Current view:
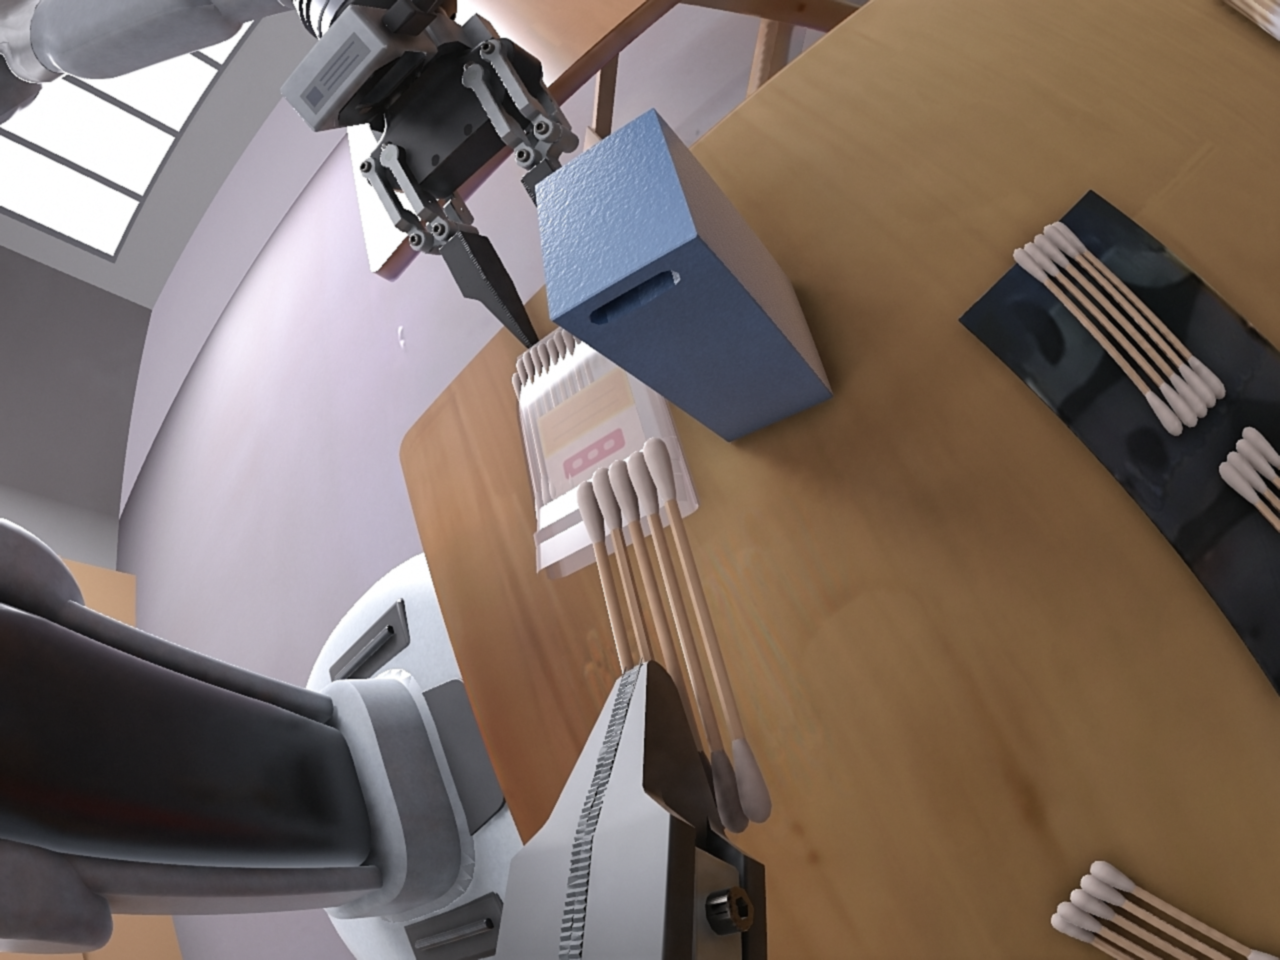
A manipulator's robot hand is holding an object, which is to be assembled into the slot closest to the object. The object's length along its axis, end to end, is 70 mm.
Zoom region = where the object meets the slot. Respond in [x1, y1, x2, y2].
[230, 100, 1010, 880]
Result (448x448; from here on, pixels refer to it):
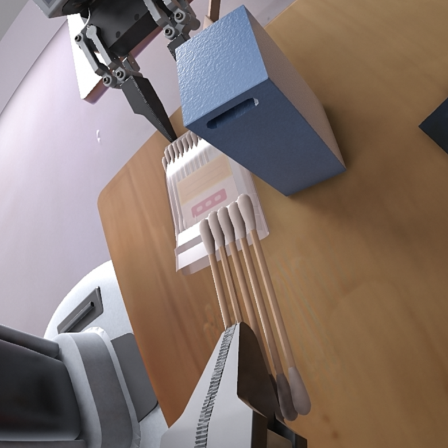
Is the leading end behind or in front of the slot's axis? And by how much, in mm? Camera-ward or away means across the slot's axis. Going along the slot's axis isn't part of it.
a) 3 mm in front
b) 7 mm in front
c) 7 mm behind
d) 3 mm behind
c
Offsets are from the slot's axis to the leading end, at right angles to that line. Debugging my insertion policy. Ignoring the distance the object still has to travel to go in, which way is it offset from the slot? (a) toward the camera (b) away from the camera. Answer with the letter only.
b
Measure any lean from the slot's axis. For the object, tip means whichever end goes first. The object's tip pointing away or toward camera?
away
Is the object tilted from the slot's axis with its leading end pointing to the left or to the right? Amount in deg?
4 degrees left
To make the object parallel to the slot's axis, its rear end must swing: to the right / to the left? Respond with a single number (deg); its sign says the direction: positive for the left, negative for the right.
4
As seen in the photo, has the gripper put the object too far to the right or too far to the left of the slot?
It has put it too far to the left.
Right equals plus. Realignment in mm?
9 mm
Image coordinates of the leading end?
(223,206)
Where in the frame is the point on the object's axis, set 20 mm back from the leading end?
(237,260)
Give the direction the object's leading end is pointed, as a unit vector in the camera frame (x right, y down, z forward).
[-0.23, -0.84, 0.48]
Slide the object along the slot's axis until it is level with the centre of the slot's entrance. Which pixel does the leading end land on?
(210,130)
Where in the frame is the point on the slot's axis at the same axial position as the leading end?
(249,191)
